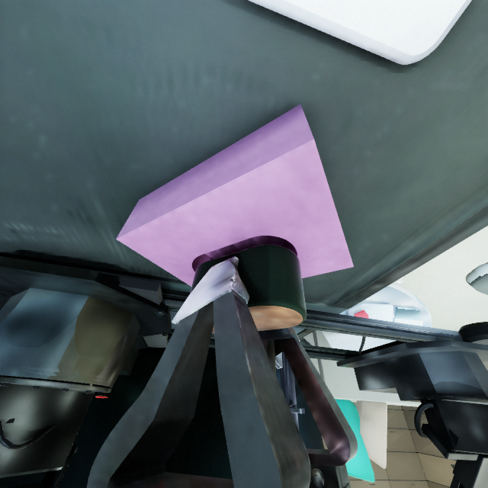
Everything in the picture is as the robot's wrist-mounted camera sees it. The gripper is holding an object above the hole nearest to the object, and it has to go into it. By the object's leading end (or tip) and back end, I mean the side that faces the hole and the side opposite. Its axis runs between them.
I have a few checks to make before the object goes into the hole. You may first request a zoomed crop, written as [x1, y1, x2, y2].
[190, 180, 370, 360]
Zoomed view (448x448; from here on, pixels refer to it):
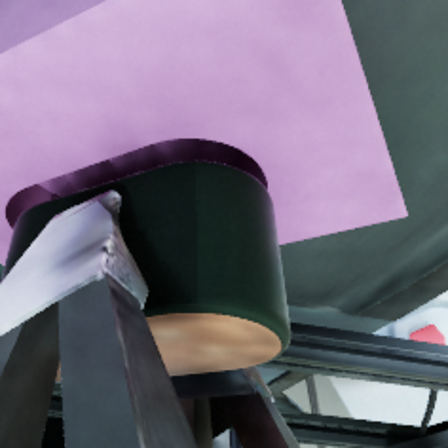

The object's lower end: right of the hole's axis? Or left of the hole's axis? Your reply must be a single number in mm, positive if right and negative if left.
2.1

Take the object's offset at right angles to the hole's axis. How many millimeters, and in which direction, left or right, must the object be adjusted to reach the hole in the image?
2.1 mm, left

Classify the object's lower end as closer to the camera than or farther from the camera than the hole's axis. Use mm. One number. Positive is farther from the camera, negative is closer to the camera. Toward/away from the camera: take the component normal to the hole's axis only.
2.1

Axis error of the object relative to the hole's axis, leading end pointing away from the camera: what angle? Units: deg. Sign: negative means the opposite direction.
0
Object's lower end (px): (136, 220)
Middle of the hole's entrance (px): (129, 208)
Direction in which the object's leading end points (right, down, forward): [0.06, -0.78, 0.63]
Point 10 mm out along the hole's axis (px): (127, 242)
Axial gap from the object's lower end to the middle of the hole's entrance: 2.2 mm
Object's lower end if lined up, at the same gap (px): (128, 215)
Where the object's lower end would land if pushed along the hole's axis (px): (137, 213)
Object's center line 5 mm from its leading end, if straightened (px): (135, 237)
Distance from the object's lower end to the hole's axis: 3.0 mm
